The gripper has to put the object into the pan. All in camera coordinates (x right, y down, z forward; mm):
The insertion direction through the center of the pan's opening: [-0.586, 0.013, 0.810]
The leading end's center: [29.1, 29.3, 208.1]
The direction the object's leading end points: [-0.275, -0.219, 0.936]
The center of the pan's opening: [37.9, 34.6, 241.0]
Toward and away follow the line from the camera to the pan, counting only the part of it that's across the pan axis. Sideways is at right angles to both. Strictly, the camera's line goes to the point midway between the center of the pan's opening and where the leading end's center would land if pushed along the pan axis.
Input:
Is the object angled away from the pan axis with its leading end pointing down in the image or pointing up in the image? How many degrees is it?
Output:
17° up
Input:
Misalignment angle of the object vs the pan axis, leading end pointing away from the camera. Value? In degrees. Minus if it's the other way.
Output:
17
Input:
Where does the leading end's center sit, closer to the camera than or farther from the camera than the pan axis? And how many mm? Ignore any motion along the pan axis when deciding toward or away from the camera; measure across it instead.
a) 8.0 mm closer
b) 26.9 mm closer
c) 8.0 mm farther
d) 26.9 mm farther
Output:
b
